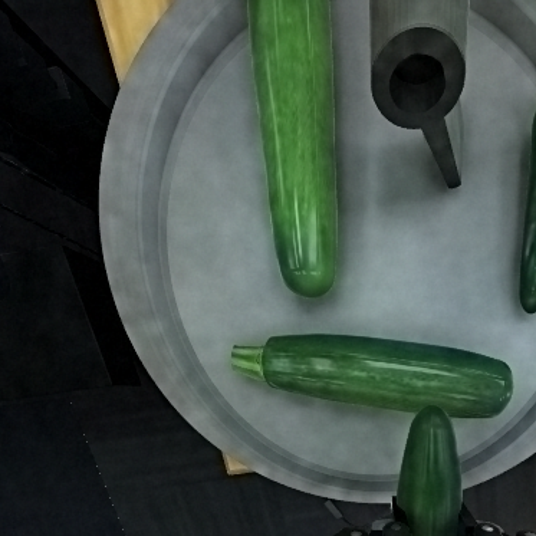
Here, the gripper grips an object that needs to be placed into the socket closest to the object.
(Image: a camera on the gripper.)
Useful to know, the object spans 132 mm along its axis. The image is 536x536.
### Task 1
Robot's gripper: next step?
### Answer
Shift the object 11 mm left and 3 mm to the far side. Then push it straight in.
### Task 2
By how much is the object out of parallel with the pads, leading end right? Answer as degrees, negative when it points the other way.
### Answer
-2
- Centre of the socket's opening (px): [417, 86]
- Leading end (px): [432, 404]
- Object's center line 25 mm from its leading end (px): [431, 450]
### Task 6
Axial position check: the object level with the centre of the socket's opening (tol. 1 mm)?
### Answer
No
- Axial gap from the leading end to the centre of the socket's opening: 134 mm
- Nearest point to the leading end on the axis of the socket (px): [411, 404]
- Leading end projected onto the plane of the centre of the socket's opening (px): [444, 76]
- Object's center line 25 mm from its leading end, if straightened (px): [430, 450]
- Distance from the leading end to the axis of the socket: 12 mm
